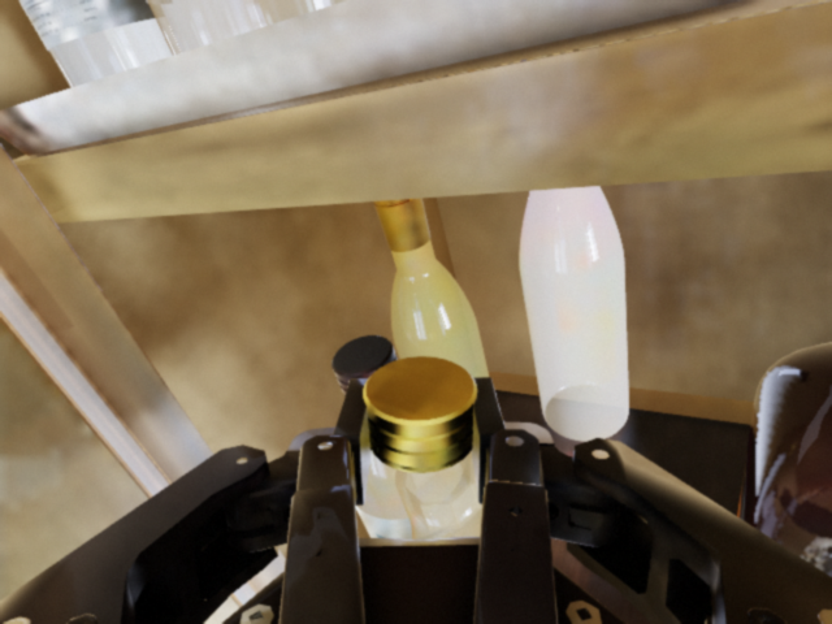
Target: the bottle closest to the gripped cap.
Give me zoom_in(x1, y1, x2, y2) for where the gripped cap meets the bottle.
zoom_in(290, 324, 590, 624)
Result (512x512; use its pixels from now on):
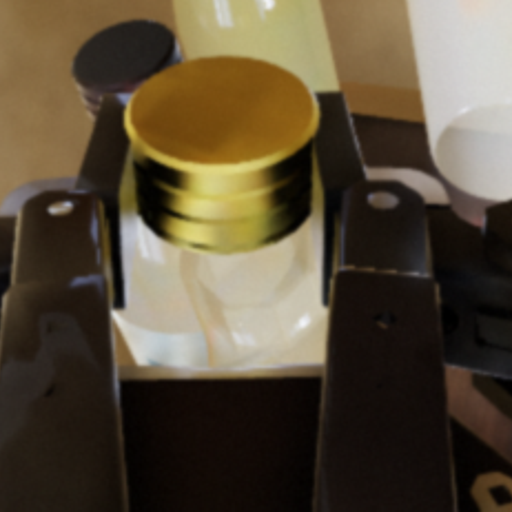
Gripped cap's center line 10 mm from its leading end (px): (223, 143)
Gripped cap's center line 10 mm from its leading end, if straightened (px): (211, 148)

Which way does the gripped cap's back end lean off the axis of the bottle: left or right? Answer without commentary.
Right
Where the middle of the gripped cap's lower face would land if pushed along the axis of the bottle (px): (259, 286)
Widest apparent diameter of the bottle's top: 151 px
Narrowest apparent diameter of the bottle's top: 119 px

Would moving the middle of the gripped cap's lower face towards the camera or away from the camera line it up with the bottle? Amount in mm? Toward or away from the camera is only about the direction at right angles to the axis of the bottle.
9.6 mm away

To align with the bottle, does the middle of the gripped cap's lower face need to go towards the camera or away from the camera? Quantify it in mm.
9.6 mm away
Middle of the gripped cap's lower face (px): (225, 186)
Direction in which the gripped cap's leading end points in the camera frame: [0.04, 0.89, 0.46]
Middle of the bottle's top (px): (251, 250)
